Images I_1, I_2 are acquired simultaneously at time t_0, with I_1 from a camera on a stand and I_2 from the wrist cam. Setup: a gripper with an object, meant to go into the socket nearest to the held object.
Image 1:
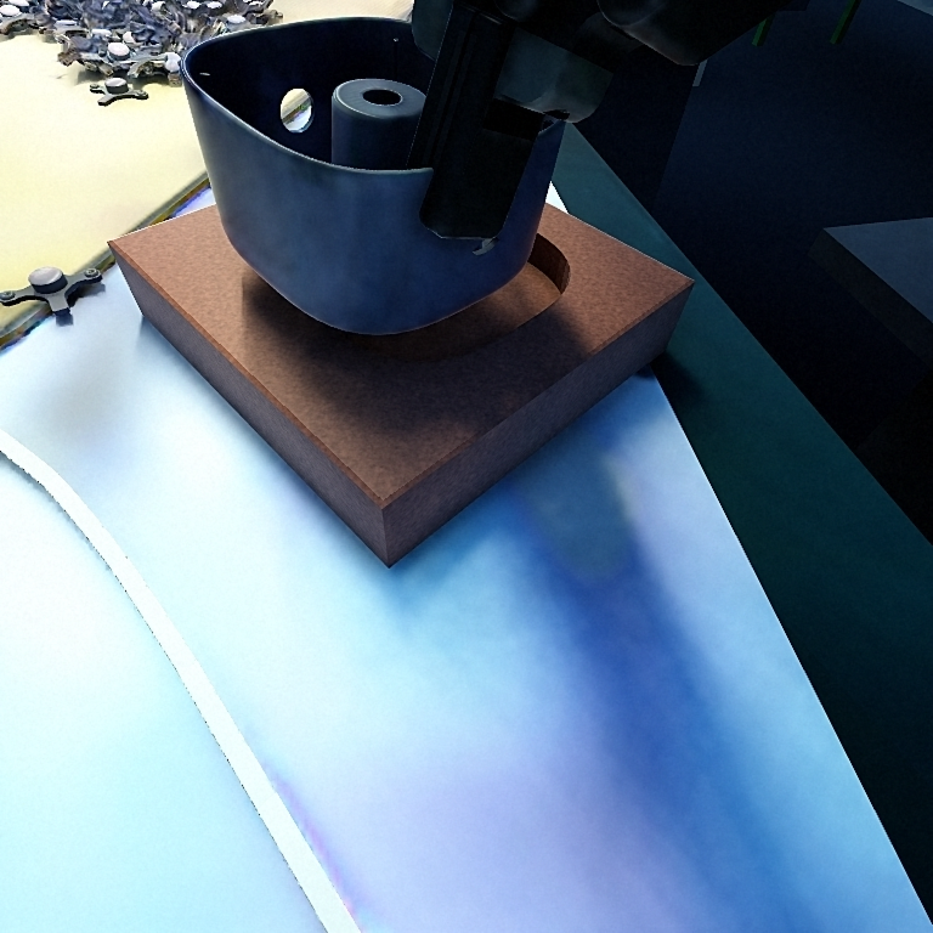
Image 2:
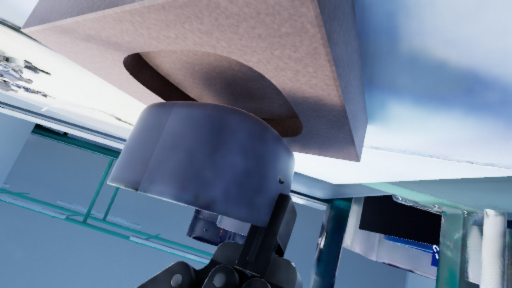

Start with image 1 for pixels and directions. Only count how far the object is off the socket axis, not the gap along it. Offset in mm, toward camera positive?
8.5 mm
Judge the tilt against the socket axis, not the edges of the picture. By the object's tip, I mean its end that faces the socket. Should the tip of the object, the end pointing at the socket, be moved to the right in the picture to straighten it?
Yes
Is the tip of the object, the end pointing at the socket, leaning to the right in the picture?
No
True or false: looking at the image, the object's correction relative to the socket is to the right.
True
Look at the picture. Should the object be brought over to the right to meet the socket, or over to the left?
right
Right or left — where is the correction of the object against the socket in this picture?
Right
